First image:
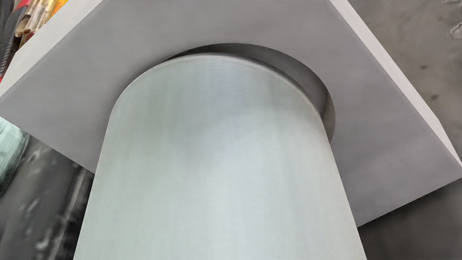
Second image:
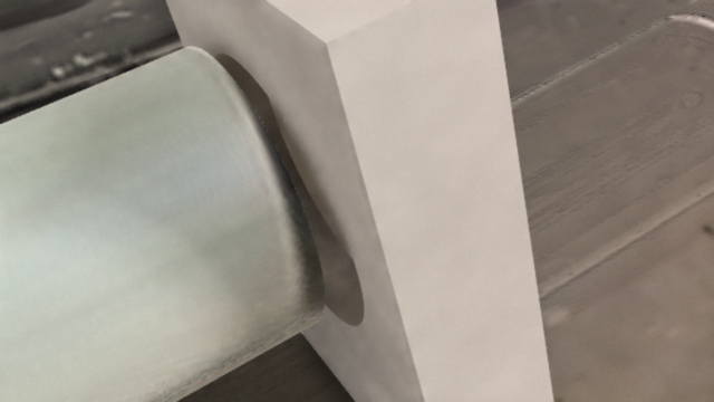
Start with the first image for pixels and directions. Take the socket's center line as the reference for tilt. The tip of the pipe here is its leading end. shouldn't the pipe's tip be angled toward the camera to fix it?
yes
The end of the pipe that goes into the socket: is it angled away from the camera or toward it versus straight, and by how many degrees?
Away from the camera, 5°
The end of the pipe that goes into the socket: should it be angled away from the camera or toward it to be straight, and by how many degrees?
Toward the camera, 5°
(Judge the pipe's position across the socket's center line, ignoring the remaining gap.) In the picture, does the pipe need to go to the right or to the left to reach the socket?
It needs to go to the right.
